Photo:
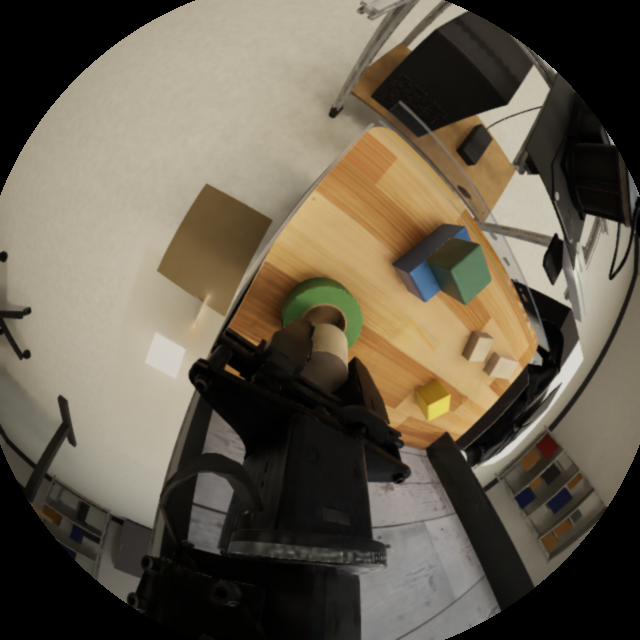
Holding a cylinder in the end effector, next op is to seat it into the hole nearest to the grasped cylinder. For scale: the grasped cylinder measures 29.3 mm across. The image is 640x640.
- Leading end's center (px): (324, 343)
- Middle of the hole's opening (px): (323, 326)
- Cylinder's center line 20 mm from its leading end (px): (321, 362)
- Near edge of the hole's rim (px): (316, 306)
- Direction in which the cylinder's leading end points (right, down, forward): [0.08, -0.44, 0.90]
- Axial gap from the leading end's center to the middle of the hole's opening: 1.80 cm
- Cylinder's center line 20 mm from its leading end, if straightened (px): (330, 361)
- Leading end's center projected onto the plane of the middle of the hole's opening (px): (320, 330)
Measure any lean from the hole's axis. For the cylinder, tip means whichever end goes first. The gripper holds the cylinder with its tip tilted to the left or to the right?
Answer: The tip is tilted to the right.
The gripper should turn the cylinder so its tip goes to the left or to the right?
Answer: So the tip goes to the left.
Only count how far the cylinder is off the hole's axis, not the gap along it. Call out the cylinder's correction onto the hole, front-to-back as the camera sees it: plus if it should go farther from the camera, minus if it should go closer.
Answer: -2.7 mm
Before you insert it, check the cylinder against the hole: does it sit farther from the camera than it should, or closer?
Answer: Farther
